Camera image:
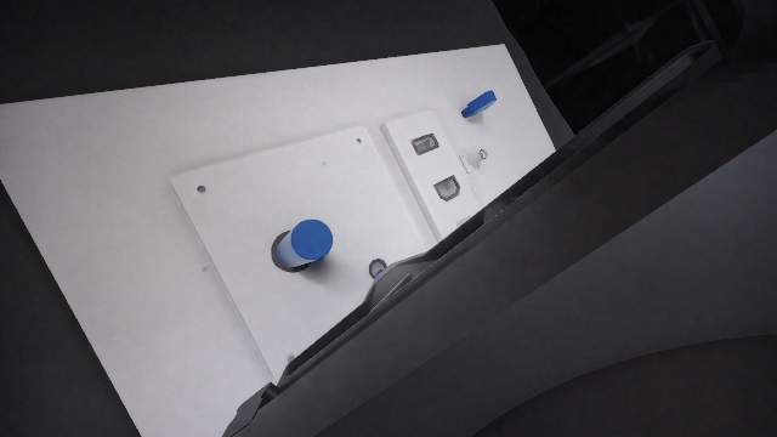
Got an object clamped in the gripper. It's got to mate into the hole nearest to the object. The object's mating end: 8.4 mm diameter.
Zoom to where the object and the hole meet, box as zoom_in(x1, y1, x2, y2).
zoom_in(320, 220, 450, 350)
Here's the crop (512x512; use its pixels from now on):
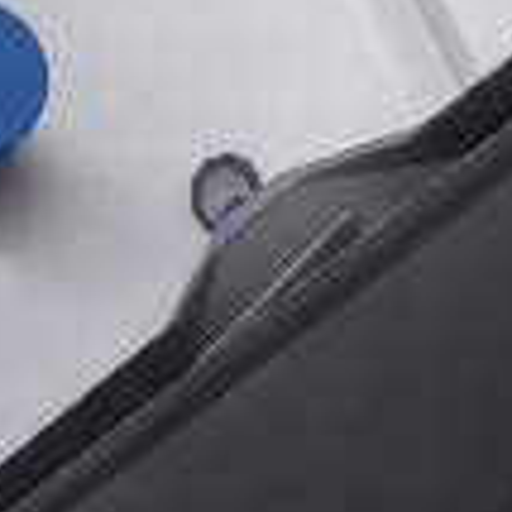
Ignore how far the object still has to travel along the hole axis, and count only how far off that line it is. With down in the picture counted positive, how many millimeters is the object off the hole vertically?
4 mm
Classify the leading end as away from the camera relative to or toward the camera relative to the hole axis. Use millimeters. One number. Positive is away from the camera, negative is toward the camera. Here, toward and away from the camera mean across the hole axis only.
-1
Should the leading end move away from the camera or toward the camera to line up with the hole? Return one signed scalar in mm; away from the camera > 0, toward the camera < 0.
1
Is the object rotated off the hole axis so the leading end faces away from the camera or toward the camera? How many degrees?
Can't tell exactly from this view: somewhere between 28° toward and 17° away. I'd look again from closer, or from another side.
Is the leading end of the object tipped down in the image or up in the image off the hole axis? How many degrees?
Hard to tell from this view: somewhere between 38° up and 7° down. A closer look or another angle would help.
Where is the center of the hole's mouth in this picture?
[228, 196]
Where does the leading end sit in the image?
[242, 223]
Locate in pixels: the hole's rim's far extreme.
[254, 194]
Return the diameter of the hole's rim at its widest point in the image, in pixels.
60 px
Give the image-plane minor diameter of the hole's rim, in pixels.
52 px
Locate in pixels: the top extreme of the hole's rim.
[225, 166]
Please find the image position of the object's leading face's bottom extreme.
[243, 252]
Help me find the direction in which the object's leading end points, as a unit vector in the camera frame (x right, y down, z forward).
[-0.32, 0.03, 0.95]
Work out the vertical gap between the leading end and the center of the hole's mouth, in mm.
5 mm
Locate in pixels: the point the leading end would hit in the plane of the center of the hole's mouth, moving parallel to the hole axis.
[226, 224]
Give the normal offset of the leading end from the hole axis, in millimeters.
4 mm
